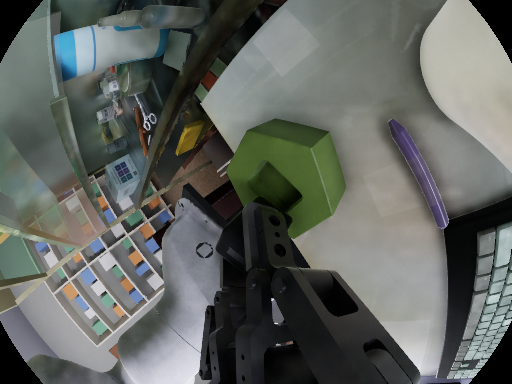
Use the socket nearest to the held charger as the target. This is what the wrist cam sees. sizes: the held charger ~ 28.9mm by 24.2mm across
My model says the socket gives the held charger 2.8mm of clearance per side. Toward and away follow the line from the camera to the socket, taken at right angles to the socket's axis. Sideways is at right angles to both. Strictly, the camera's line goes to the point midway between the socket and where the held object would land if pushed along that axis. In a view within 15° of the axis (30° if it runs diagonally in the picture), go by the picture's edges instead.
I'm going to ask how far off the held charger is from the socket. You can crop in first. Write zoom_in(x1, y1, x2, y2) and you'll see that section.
zoom_in(180, 130, 320, 270)
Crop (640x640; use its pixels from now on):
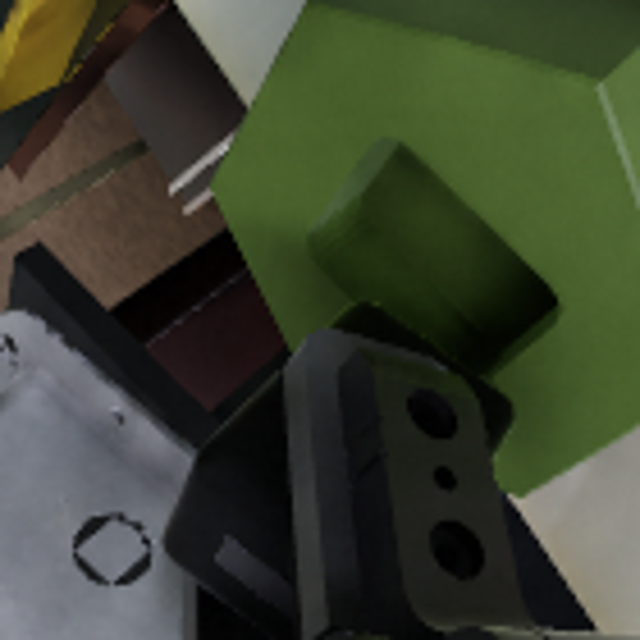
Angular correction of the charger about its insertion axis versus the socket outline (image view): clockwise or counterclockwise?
clockwise
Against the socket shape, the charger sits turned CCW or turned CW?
CCW
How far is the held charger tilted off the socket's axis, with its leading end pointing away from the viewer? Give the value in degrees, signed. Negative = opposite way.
10
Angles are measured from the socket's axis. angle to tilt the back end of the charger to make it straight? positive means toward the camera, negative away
-10°
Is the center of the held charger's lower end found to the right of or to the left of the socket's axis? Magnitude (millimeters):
right, 10.9 mm
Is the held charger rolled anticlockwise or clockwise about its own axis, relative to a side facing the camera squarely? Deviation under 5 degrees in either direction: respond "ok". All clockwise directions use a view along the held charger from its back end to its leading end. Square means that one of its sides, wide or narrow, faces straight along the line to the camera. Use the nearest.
ok
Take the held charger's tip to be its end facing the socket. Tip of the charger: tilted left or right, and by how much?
Left by 3°
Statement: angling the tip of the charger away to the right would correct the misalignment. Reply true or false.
true
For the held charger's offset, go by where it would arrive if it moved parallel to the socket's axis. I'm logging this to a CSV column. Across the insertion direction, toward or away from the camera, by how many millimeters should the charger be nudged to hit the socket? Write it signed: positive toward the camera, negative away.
13.9
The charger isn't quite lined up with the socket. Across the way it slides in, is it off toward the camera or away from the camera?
away
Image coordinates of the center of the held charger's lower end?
(411, 395)
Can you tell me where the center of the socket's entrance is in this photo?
(424, 275)
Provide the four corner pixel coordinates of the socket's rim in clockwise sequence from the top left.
(384, 124), (573, 310), (456, 405), (298, 247)
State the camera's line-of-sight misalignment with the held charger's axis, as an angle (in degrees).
41 degrees
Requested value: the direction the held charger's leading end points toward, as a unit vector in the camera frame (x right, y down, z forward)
[0.46, -0.42, 0.78]
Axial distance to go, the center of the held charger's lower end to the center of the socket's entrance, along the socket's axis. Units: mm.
5.7 mm
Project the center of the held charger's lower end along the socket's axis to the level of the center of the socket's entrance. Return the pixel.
(431, 373)
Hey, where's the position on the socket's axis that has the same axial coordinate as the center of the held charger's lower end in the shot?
(402, 295)
